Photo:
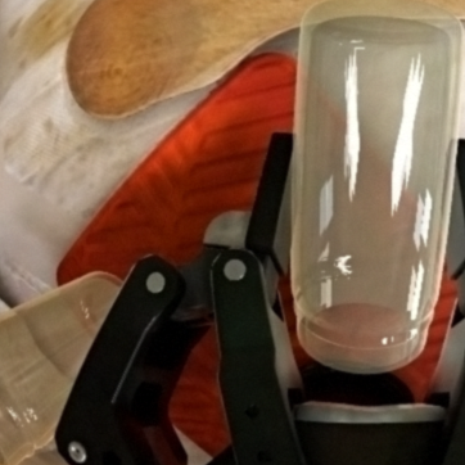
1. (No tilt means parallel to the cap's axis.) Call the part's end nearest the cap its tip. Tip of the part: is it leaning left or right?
Right.

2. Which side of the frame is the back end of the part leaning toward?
Left

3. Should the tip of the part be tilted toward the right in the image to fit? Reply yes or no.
no

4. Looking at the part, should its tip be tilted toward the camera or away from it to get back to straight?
toward

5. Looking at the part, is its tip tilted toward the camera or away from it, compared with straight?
away
